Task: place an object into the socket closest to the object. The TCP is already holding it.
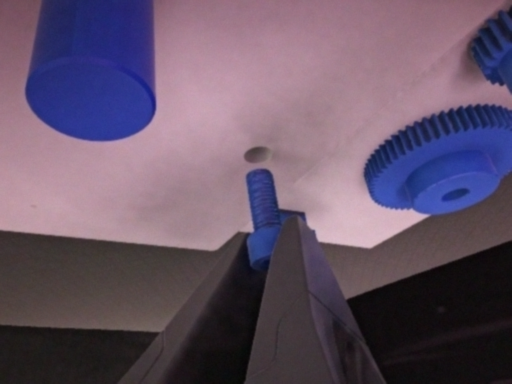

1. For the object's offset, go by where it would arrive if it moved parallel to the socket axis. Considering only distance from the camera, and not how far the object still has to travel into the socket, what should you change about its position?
Move it farther from the camera

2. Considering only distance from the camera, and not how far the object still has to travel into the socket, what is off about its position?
It is too close to the camera

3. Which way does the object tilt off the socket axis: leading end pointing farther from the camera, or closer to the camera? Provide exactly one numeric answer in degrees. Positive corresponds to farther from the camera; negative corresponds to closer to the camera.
0

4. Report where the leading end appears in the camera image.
(259, 175)

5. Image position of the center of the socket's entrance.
(258, 155)

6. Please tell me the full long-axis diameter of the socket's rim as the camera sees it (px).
28

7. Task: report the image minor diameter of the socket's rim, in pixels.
16

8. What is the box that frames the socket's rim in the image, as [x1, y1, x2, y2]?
[244, 147, 272, 163]

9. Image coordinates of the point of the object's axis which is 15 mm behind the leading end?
(267, 219)

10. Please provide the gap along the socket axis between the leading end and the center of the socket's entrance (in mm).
9

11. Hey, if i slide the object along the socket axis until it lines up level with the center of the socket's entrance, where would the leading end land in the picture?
(255, 151)

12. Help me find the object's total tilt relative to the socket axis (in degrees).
1
